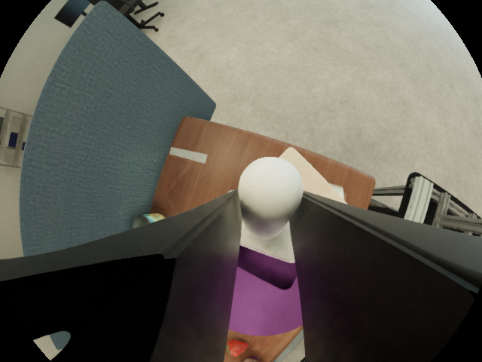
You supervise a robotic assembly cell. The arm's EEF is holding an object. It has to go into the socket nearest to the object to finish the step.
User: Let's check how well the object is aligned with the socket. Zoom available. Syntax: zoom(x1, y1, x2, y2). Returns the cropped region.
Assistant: zoom(140, 100, 370, 330)
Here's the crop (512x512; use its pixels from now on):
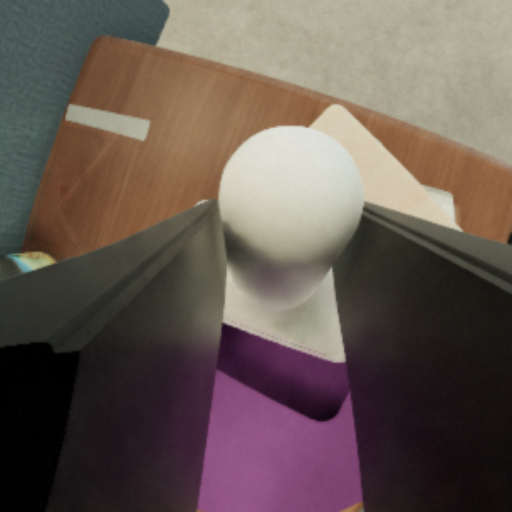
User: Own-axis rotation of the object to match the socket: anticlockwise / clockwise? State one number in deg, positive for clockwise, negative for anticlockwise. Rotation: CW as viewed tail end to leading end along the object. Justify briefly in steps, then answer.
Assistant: Across its leading end, its midline runs from [179, 248] to [365, 315]
Matched to the socket, that would run from [186, 237] to [360, 329]
So it's rolled about 8° anticlockwise
=> 8
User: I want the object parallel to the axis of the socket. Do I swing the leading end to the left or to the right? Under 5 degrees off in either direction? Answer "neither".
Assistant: Right
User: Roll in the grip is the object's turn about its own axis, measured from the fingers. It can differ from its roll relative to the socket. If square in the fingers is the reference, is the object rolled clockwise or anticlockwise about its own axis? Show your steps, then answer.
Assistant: Across its leading end, its midline runs from [179, 248] to [365, 315]
Square in the fingers, that would run from [170, 281] to [368, 281]
So it's rolled about 21° clockwise
=> Clockwise
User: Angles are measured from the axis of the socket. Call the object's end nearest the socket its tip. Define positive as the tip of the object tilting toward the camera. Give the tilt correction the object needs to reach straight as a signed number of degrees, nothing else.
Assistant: 12
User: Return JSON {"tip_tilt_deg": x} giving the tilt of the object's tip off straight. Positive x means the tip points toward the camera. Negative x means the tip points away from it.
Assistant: {"tip_tilt_deg": -12}
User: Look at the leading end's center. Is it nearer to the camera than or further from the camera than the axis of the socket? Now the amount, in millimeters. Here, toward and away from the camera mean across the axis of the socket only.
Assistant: Further, 8.1 mm
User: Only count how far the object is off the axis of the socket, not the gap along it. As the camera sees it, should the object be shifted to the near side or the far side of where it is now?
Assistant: the near side
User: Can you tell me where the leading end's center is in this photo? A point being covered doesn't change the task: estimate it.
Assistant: [271, 283]
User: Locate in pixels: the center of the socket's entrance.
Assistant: [269, 337]
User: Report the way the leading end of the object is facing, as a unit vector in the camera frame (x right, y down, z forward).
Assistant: [0.04, 0.50, 0.87]
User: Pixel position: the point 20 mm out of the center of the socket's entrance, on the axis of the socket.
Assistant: [256, 314]
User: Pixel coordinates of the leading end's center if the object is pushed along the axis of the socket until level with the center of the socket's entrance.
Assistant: [278, 302]
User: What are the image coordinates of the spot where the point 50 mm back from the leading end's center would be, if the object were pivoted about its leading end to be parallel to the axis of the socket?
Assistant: [220, 140]
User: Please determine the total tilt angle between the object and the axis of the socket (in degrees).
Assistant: 14 degrees
